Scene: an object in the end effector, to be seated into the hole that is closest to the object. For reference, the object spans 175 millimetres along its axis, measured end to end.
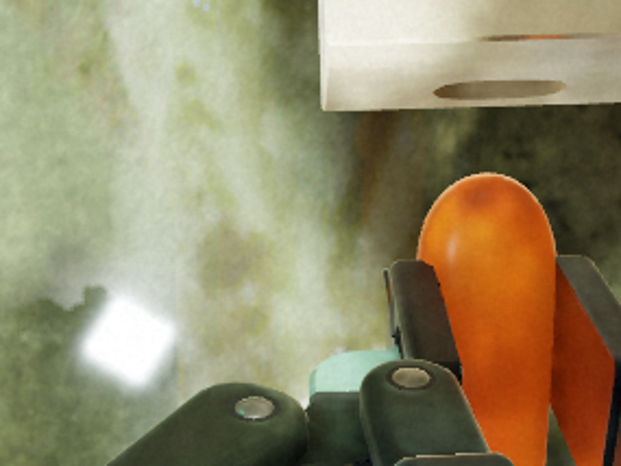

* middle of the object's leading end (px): (484, 173)
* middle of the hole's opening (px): (499, 89)
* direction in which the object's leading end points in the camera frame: [-0.04, -1.00, -0.01]
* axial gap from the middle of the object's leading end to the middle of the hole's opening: 0.016 m
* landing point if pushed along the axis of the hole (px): (480, 72)
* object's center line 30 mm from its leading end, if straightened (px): (493, 366)
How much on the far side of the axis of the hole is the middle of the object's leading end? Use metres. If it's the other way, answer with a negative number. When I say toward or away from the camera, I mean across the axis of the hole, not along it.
-0.012
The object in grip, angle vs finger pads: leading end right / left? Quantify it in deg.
left, 2°
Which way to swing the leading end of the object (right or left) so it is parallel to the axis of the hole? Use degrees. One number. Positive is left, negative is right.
0
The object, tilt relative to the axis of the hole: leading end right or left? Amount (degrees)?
0°
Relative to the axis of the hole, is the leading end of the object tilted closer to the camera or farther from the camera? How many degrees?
closer, 5°
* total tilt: 5°
